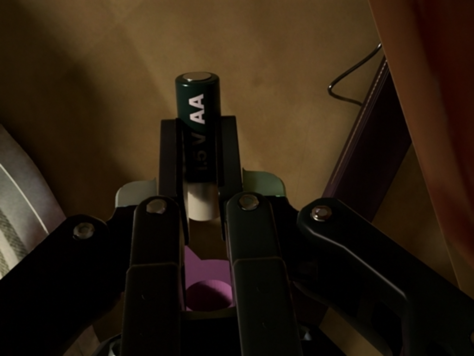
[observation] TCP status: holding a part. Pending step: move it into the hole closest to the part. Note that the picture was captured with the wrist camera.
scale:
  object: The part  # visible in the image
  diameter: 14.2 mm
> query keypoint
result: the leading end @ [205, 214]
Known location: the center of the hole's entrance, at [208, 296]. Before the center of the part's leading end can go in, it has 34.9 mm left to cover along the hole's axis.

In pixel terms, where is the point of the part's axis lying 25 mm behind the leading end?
[201, 149]
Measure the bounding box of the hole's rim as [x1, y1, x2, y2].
[183, 279, 234, 313]
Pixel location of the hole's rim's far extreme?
[208, 279]
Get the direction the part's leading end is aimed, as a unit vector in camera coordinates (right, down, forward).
[0.02, 0.89, 0.45]
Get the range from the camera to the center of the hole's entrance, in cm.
22.1 cm
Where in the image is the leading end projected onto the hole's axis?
[204, 217]
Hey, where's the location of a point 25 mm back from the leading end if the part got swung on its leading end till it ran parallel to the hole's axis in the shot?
[201, 150]
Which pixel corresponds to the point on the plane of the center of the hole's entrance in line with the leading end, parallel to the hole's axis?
[209, 292]
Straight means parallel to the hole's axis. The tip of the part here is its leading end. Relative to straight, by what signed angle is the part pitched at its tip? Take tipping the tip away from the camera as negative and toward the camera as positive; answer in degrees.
+2°
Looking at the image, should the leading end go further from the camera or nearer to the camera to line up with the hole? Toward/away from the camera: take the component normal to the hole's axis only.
Nearer
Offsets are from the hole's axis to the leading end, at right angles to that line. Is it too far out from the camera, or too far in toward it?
Too far out from the camera, 2 mm.
